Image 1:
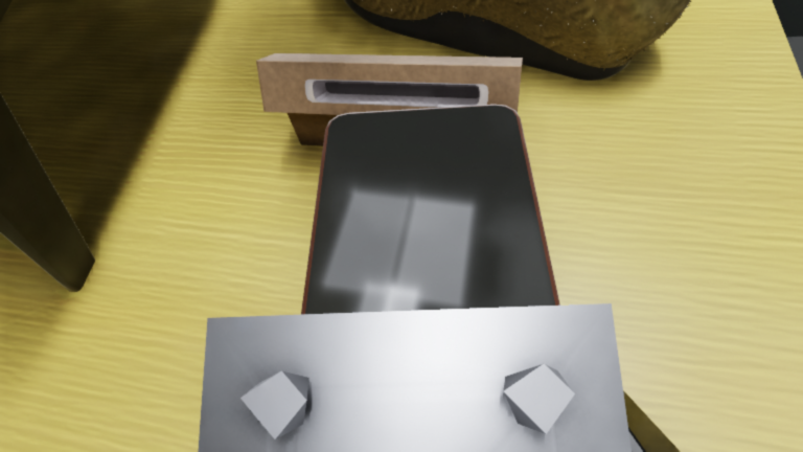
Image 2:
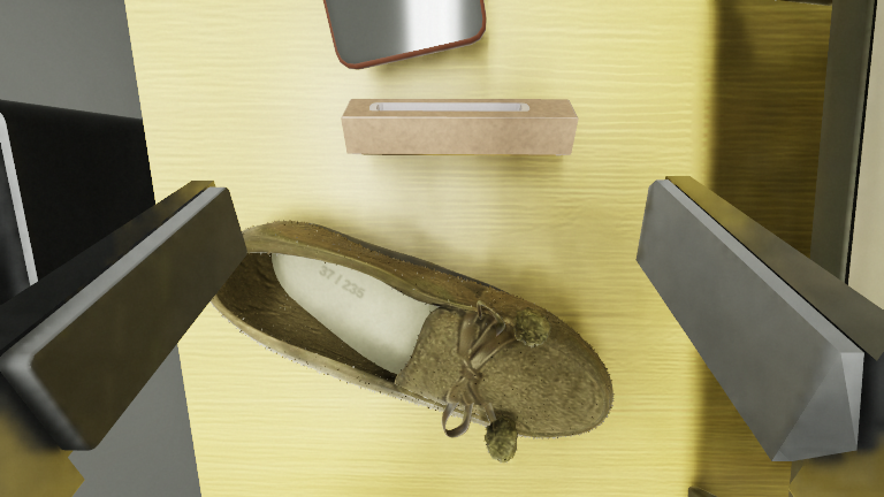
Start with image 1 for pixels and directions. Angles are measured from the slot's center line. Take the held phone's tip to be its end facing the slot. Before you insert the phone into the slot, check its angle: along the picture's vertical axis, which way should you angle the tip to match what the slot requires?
Down

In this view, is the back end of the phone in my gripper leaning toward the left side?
No

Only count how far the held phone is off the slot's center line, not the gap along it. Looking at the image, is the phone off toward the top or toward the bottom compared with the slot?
It's off toward the bottom of the image.

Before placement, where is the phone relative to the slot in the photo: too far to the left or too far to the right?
It's too far to the right.

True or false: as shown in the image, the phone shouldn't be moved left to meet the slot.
False
